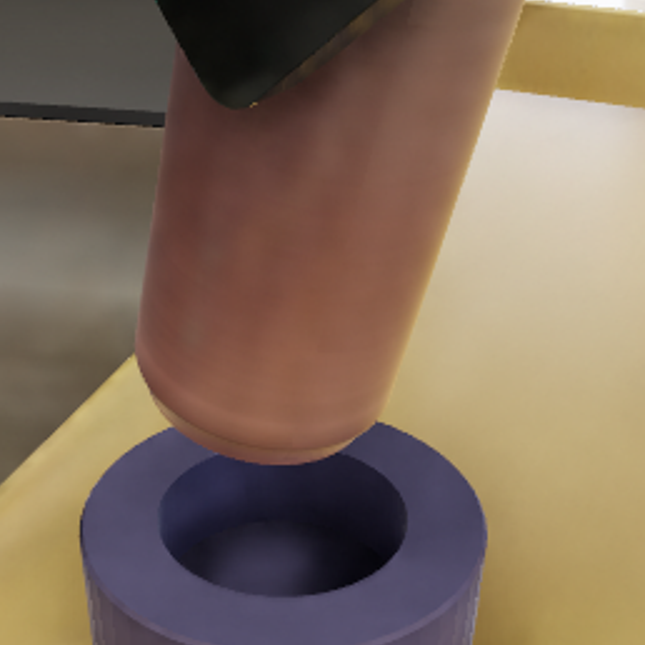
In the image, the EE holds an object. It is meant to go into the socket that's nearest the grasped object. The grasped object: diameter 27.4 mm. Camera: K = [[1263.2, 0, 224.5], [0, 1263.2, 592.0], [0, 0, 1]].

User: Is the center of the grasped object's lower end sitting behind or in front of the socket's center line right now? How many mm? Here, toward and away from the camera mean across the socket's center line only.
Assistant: behind, 1.3 mm
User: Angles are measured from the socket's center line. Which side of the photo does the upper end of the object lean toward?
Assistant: The right.
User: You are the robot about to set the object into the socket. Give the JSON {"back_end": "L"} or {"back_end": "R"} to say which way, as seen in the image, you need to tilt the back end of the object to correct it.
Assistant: {"back_end": "L"}
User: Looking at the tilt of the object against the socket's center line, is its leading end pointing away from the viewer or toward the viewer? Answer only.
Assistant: away
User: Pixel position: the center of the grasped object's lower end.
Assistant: x=257, y=389
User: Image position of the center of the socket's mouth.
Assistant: x=282, y=514
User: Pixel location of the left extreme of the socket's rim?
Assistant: x=157, y=514
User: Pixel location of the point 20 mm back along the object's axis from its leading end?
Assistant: x=296, y=227
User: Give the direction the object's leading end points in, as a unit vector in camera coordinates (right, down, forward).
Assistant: [-0.16, 0.65, 0.74]
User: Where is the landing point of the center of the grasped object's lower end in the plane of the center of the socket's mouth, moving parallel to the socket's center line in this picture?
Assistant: x=258, y=507
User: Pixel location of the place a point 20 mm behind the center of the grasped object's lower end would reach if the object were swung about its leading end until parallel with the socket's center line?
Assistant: x=256, y=211
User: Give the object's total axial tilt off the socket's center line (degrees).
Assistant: 13 degrees
